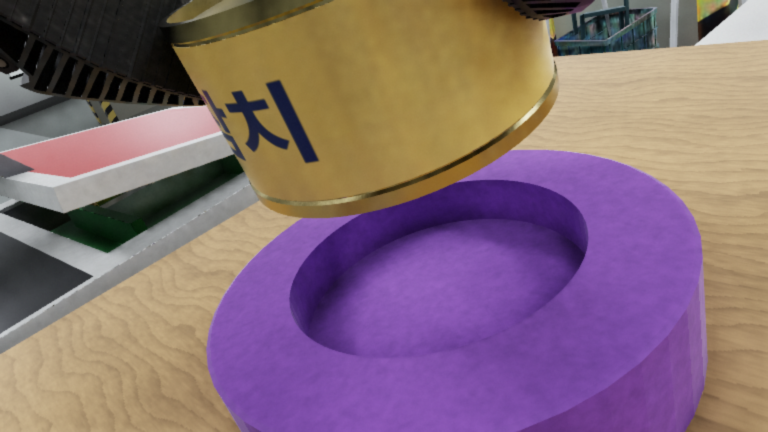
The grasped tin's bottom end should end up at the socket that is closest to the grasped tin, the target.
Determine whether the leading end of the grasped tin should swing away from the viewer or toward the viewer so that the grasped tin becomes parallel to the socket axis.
Toward
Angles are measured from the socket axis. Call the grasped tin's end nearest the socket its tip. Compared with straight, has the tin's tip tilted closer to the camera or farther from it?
Farther from the camera.
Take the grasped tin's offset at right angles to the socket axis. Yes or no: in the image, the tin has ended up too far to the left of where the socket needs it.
No
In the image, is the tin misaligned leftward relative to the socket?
No
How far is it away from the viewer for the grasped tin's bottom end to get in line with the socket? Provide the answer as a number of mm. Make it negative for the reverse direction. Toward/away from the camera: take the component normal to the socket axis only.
-3.4
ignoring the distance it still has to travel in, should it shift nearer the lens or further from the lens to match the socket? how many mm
nearer the lens, 3.4 mm
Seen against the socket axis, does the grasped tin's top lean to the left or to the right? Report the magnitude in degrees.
4° left
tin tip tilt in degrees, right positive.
4
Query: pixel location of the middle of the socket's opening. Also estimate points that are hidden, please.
[430, 250]
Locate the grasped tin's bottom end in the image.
[397, 121]
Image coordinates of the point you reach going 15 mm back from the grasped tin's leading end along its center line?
[375, 62]
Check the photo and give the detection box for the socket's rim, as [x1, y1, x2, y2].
[290, 180, 587, 356]
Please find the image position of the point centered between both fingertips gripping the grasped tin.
[396, 81]
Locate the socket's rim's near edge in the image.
[458, 347]
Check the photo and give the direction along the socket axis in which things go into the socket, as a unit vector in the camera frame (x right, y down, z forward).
[0.29, 0.85, 0.43]
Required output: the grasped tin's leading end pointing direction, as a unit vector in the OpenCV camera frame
[0.35, 0.79, 0.51]
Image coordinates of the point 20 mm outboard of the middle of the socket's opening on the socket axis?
[409, 182]
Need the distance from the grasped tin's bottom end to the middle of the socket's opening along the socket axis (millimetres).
34.5
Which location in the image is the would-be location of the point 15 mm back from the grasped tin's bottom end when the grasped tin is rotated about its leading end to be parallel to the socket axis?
[378, 59]
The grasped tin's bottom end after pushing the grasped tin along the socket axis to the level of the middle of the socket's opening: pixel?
[434, 242]
